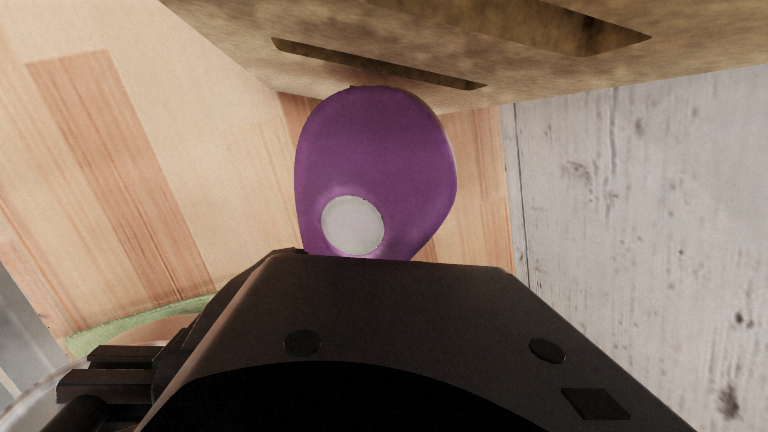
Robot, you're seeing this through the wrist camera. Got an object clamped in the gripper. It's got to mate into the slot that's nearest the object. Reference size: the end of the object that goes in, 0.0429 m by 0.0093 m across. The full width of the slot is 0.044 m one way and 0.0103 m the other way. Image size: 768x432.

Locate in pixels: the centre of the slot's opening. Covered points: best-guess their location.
(383, 67)
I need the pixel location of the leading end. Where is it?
(383, 84)
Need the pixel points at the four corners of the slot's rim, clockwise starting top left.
(269, 35), (490, 85), (468, 91), (277, 50)
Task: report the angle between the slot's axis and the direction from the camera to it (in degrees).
77.8
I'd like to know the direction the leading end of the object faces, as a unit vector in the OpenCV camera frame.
[0.10, -0.91, -0.41]
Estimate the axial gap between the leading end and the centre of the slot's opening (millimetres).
2.1
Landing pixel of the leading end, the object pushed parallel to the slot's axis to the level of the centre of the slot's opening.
(384, 75)
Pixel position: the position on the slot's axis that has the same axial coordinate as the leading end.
(382, 78)
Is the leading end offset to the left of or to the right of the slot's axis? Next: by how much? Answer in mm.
0.4 mm right
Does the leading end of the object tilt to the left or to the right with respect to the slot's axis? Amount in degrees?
3.2° left
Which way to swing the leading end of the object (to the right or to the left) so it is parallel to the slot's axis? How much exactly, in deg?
3.2° right
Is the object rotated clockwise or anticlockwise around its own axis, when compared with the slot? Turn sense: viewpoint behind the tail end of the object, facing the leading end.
anticlockwise
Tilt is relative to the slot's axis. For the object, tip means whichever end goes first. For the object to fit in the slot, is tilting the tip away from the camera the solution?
Yes
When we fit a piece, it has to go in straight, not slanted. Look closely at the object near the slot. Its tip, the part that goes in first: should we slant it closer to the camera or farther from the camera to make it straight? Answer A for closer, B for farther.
B
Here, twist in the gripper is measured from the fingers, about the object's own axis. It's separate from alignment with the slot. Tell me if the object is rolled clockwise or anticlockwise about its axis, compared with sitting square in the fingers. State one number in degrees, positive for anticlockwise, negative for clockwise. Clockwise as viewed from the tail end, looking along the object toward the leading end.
16.9
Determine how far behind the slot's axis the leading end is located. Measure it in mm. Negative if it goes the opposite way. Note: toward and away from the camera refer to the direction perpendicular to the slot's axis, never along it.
7.2
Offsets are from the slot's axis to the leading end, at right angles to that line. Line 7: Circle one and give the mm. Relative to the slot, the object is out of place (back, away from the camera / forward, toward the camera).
Back, away from the camera, 7.2 mm
